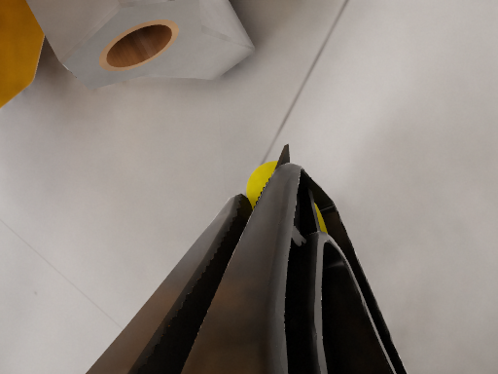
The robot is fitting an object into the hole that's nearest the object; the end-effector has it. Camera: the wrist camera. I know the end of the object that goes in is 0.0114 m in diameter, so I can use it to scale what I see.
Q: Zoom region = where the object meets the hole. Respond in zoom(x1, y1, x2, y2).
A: zoom(100, 0, 350, 250)
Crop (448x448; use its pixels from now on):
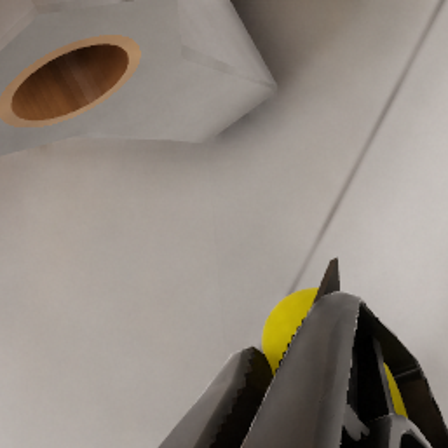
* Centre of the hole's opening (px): (71, 84)
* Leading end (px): (295, 292)
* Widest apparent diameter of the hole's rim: 128 px
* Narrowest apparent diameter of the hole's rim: 56 px
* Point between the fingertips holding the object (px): (321, 359)
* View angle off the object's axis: 86°
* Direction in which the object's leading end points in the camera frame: [-0.39, -0.92, 0.03]
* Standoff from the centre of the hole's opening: 28 mm
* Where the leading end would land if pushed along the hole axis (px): (157, 42)
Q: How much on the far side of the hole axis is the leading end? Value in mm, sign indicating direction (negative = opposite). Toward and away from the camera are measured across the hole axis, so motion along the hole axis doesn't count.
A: 1
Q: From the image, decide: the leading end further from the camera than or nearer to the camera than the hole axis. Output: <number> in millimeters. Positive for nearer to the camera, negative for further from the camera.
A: -1
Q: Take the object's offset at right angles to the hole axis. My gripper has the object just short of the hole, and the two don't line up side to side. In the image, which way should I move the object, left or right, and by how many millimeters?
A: Left, 9 mm
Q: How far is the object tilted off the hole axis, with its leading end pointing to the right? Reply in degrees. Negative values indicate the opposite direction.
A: 6
